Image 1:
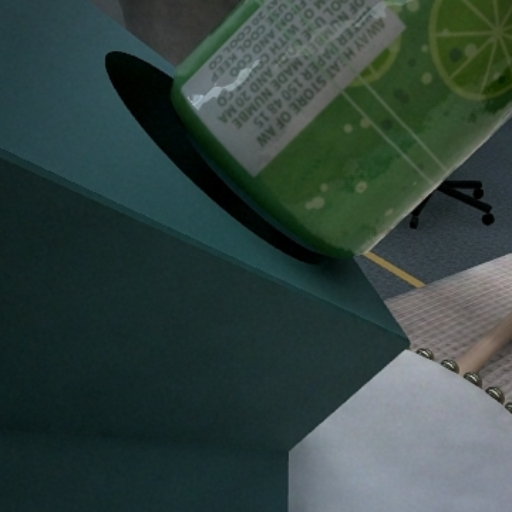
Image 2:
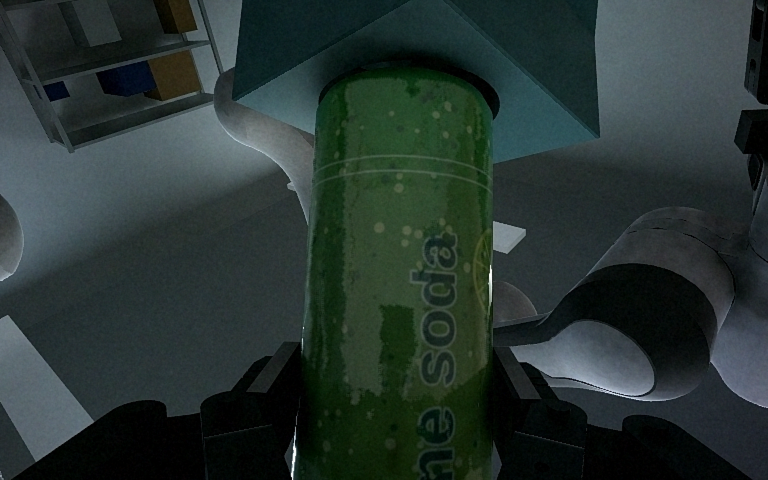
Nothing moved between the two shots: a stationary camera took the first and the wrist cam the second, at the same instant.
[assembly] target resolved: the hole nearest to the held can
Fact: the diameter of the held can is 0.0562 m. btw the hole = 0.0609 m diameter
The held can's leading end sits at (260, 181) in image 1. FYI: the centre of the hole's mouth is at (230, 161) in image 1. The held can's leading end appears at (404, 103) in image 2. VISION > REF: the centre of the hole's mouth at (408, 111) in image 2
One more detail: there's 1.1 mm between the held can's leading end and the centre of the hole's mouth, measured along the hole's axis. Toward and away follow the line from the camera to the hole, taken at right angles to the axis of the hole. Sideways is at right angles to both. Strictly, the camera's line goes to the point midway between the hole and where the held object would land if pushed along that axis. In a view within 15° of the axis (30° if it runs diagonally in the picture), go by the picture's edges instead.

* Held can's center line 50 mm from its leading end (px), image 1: (421, 24)
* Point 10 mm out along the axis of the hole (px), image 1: (263, 130)
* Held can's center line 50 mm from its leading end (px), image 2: (399, 255)
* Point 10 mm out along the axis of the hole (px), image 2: (407, 138)
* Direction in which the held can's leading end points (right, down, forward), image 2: [0.04, -0.98, 0.18]
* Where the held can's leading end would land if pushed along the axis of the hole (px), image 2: (404, 100)
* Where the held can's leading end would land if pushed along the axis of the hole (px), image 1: (257, 185)

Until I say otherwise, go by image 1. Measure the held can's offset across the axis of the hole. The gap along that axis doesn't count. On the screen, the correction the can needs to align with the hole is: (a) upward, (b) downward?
(a) upward

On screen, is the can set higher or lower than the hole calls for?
lower

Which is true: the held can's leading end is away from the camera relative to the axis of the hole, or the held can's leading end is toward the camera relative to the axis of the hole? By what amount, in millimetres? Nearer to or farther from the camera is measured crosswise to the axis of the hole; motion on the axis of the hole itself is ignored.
Away, 1.5 mm

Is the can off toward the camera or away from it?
away

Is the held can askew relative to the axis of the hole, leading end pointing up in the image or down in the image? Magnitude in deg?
Down, 1°
